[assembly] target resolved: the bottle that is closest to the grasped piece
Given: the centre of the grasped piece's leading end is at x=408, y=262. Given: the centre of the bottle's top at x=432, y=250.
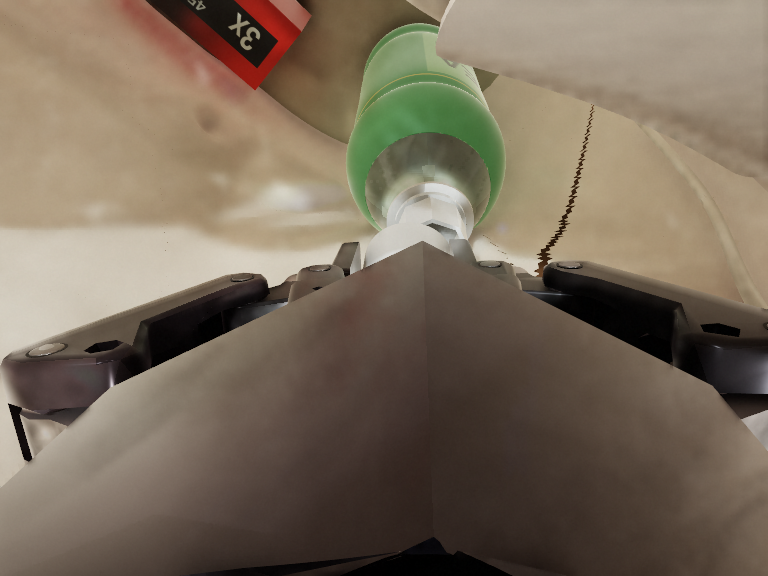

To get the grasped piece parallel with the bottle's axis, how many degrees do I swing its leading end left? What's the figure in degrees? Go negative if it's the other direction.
1.0
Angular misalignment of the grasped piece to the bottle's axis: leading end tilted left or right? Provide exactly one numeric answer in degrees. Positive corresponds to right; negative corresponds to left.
1.0
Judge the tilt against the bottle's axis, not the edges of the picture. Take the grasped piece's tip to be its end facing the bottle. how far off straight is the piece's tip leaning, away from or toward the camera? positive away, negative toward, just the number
+4.1°
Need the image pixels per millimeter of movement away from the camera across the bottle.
2.5
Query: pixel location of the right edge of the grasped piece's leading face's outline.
x=453, y=260
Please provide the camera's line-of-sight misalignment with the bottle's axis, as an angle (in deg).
33.4
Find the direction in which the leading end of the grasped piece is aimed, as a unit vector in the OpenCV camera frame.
[0.05, -0.55, 0.84]
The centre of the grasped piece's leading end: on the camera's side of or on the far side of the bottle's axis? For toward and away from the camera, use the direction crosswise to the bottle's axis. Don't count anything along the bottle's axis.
Far side
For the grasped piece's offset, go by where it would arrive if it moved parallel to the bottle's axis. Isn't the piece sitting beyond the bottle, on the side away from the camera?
Yes
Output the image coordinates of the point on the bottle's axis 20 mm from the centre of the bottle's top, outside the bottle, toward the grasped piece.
x=435, y=286
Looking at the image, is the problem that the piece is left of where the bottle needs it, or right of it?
It's left of it.
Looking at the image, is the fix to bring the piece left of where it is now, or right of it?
The fix is to bring it right.
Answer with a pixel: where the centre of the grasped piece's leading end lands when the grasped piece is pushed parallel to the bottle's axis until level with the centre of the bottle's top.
x=408, y=256
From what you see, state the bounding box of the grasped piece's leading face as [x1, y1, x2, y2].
[364, 222, 453, 299]
